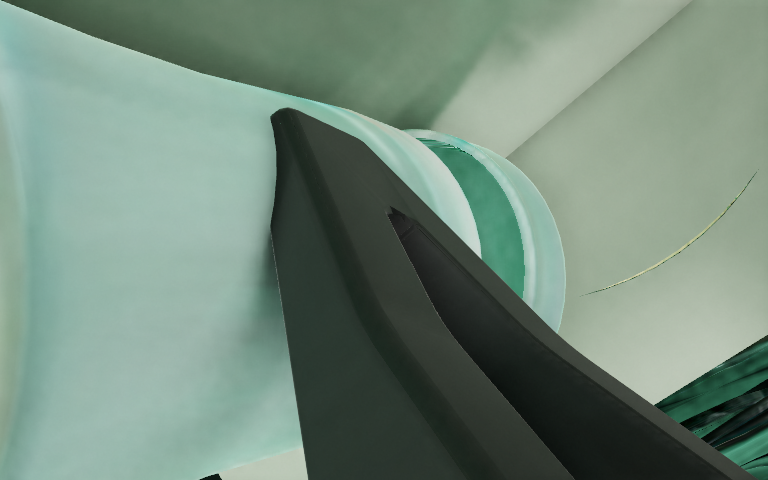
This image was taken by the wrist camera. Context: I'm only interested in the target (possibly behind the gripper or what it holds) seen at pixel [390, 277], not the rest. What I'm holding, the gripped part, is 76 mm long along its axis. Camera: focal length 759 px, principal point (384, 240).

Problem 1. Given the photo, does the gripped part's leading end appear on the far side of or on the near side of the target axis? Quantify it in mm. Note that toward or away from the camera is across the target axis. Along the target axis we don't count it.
Far side, 2 mm
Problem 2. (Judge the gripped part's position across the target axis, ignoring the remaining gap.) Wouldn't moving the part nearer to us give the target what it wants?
Yes
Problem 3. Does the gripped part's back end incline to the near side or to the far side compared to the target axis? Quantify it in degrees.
Near side, 7 degrees
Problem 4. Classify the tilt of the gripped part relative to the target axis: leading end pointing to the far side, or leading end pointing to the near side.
Far side
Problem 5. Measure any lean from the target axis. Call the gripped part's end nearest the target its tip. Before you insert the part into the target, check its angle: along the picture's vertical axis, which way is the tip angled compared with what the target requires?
Up
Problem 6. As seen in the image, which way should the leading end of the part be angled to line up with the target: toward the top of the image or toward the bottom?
bottom
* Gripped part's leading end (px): (341, 269)
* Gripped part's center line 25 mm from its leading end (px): (236, 271)
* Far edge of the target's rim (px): (285, 255)
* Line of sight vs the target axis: 35 degrees
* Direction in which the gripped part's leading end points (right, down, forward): [0.49, 0.02, 0.87]
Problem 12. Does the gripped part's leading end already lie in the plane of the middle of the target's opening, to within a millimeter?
No
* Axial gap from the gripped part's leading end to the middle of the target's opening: 10 mm
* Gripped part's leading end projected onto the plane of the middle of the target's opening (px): (378, 277)
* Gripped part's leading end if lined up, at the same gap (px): (353, 269)
